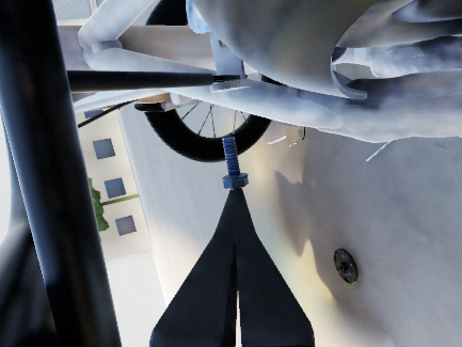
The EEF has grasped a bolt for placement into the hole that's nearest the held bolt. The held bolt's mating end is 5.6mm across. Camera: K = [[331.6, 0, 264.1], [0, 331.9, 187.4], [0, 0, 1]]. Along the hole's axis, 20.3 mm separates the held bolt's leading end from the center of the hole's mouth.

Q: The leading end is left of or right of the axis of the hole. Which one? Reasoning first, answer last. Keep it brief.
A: Leading end at [228, 138], hole at [225, 89]
Gap along the axis ≈ 20.3 mm
Pushed straight in, it lands at [220, 90]
Its miss has a component of 5.5 px left
Scale that way ≈ 2.36 px/mm
Offset = 5.5 / 2.36 = 2.3 mm
Answer: Left
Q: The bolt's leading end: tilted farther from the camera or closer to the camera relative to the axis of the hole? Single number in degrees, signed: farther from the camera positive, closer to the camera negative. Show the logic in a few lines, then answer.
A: If it were straight, the bolt would be seen about 95° from end-on
It's seen about 95° from end-on
Its back end leans 95 - 95 = 0°
Answer: 0
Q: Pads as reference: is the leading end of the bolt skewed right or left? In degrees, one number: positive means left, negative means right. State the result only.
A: +8
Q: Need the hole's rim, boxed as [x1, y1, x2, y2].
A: [217, 88, 233, 90]
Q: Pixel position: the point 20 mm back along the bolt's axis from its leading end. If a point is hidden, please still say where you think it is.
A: [235, 182]
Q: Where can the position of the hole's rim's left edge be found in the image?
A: [217, 90]
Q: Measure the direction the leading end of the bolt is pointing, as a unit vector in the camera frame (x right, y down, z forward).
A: [-0.15, -0.96, -0.24]
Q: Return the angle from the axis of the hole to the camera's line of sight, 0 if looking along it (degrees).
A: 87 degrees
